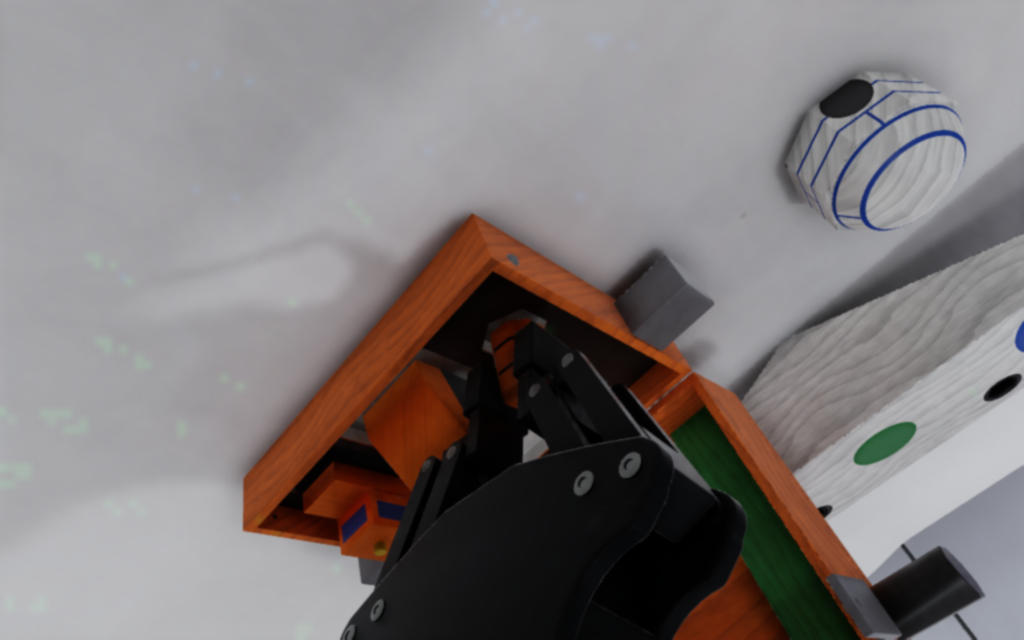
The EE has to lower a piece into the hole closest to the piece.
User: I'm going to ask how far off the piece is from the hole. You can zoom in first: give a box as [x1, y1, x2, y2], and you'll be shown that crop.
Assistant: [460, 280, 580, 400]
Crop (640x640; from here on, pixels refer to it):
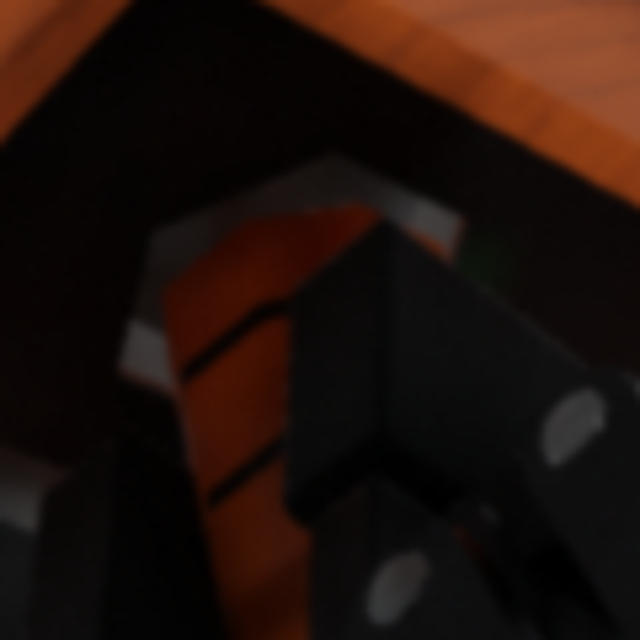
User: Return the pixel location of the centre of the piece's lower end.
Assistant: (302, 295)
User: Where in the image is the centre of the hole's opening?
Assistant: (292, 299)
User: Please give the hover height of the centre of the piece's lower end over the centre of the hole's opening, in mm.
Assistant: 2 mm
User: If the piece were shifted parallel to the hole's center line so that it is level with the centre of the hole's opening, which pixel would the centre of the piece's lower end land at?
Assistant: (293, 275)
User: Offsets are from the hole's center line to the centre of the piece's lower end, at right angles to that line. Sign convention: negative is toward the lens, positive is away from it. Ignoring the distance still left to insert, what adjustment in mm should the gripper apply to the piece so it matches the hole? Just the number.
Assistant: 2
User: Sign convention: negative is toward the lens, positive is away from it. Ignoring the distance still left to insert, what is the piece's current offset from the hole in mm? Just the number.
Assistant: -2
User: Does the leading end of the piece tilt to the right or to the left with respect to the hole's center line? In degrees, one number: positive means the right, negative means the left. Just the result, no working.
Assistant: 7
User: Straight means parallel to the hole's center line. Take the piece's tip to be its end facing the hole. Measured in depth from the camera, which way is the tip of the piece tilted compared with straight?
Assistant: Toward the camera
